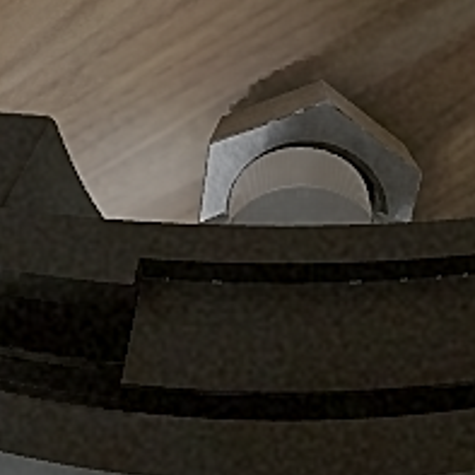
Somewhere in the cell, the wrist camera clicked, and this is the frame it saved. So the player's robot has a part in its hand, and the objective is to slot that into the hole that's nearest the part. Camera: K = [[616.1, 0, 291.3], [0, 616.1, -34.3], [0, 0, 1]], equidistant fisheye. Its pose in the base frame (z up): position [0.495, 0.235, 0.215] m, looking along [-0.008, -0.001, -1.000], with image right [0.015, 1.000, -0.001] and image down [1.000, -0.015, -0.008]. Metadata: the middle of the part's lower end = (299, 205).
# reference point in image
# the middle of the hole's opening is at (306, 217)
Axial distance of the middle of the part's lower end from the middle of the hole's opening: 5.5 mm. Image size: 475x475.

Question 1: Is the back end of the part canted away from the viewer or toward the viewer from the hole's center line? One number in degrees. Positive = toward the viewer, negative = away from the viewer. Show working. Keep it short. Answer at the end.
If it were straight, the part would be seen about 22° from end-on
It's seen about 35° from end-on
Its back end leans 35 - 22 = 13° away from the viewer, so its leading end points toward the viewer
Final answer: -13
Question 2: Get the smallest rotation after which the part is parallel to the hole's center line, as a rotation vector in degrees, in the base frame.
[0, -13, 0]
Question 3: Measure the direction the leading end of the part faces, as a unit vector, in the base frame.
[-0.22, -0.01, -0.97]
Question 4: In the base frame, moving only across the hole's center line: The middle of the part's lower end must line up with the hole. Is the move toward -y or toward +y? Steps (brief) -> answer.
Move to the right ≈ 1.8 mm, along [-0.03, 1.00, 0.00]
Move away from the viewer ≈ 5.8 mm, along [1.00, 0.03, 0.00]
y: 1.8 × 1.0 + 5.8 × 0.03 = 2.0 mm
Final answer: +y
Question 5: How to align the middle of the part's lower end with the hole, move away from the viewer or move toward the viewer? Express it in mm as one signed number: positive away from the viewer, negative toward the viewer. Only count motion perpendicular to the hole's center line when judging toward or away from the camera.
5.8
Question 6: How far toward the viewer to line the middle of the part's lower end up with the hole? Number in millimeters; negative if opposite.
-5.8
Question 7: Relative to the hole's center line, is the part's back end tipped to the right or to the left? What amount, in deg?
0 degrees
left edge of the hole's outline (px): (232, 219)
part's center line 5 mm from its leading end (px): (299, 216)
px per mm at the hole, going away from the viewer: 3.2
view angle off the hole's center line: 23 degrees
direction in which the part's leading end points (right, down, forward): [-0.01, -0.22, 0.98]
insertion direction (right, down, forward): [0.00, 0.01, 1.00]
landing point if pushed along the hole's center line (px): (299, 198)
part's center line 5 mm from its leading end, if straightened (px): (299, 212)
